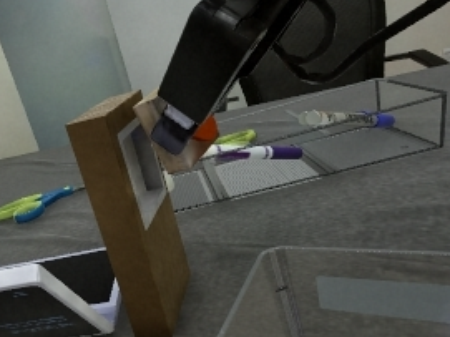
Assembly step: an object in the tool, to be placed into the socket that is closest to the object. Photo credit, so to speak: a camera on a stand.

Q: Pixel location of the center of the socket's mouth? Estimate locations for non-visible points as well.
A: (145, 166)
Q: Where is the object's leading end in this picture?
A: (167, 126)
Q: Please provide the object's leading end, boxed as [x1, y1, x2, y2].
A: [131, 80, 198, 175]
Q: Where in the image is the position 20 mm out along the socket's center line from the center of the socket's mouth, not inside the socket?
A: (173, 161)
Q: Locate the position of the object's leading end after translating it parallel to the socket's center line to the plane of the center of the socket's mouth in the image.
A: (142, 131)
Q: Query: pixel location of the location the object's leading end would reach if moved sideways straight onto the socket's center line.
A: (171, 162)
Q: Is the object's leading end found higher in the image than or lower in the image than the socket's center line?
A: Higher
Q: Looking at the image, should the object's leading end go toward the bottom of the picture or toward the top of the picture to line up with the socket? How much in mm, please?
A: Down, 24.0 mm
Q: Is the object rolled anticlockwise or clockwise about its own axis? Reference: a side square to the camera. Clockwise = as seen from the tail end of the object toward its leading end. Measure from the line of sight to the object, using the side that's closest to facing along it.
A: Anticlockwise
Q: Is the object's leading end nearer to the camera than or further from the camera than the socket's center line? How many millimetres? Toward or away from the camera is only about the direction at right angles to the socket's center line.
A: Unclear from this view: probably between 4.0 mm further and 19.0 mm further. A closer look or another angle would help.
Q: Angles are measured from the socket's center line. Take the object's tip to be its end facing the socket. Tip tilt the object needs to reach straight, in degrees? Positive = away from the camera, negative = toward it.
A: -21°
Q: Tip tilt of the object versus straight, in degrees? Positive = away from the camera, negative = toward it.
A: +21°
